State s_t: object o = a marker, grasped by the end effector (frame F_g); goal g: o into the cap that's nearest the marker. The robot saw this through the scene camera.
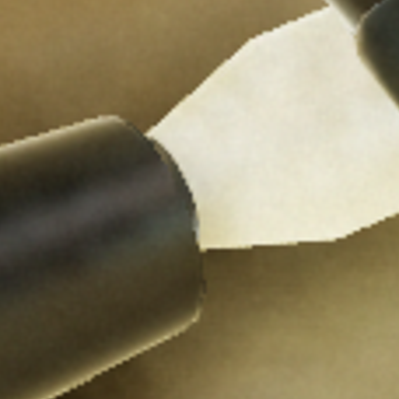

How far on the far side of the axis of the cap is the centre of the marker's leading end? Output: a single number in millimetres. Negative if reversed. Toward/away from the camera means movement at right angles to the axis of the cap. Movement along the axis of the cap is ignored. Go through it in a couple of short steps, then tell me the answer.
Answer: Leading end at [167, 193], cap at [144, 222]
Gap along the axis ≈ 1.7 mm
Pushed straight in, it lands at [145, 202]
Its miss has a component of 7.9 px toward the camera
Scale that way ≈ 5.38 px/mm
Offset = 7.9 / 5.38 = 1.5 mm
Answer: -1.5
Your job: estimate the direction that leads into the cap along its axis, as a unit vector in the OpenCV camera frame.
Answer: [-0.85, 0.34, -0.40]
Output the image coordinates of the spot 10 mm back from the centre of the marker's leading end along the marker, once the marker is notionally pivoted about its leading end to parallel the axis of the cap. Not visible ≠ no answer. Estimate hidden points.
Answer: [298, 141]
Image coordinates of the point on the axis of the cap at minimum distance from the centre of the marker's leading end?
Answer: [166, 213]
